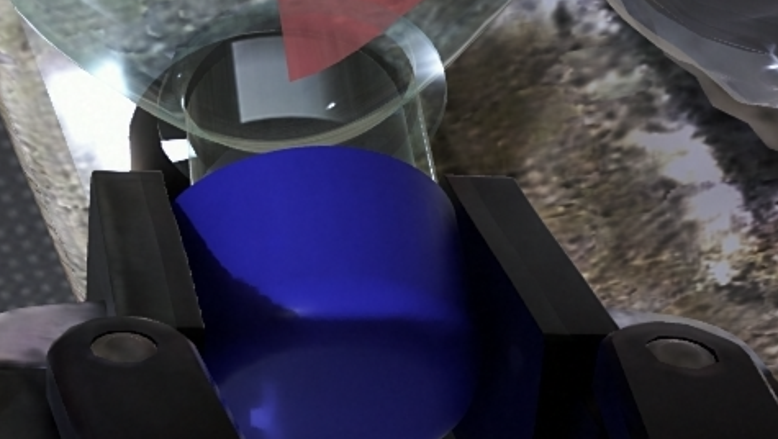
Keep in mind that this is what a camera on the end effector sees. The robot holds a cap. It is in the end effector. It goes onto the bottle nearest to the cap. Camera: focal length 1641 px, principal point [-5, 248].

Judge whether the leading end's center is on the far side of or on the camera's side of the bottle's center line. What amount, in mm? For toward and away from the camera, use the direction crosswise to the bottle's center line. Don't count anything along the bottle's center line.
1.7 mm to the camera's side
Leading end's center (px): [300, 248]
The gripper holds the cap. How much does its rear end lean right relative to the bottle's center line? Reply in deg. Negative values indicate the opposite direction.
0
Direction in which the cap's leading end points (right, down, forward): [0.00, -0.77, 0.64]
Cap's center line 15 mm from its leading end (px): [318, 368]
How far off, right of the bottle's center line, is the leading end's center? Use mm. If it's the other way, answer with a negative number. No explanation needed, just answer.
-2.1
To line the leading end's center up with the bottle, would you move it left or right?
Right
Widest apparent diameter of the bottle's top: 248 px
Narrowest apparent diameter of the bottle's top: 161 px
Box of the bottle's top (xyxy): [192, 117, 439, 280]
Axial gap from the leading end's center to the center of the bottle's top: 7.2 mm
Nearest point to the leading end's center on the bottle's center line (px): [322, 256]
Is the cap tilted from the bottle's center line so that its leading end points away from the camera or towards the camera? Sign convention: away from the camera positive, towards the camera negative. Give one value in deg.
-1
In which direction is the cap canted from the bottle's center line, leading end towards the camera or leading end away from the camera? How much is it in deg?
1° towards
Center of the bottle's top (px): [314, 203]
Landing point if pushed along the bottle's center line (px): [292, 196]
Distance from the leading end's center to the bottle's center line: 2.7 mm
